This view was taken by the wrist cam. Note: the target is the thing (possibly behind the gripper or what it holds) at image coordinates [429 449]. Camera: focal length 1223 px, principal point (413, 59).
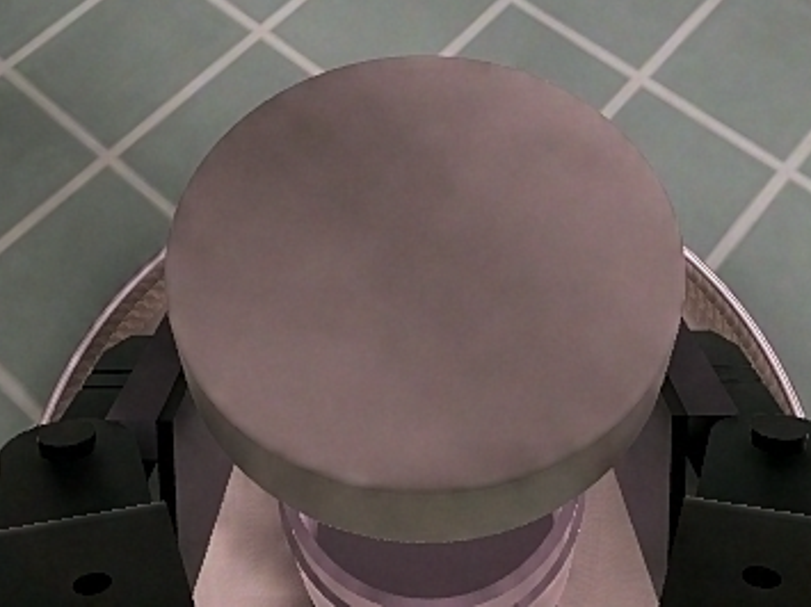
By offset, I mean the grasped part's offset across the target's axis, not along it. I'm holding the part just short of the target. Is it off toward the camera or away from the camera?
It's off toward the camera.

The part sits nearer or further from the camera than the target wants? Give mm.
Nearer, 4 mm.

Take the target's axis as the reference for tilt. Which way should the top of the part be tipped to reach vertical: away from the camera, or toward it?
toward

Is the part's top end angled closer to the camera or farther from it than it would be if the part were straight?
It's angled farther from the camera.

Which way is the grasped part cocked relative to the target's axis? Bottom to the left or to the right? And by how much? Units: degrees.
left, 1°

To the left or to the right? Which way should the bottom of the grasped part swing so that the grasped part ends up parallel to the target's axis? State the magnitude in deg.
right, 1°
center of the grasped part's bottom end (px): (424, 301)
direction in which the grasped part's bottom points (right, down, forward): [0.01, 0.69, 0.73]
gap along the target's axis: 57 mm
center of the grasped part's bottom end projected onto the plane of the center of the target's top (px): (432, 478)
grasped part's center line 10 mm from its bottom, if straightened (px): (422, 256)
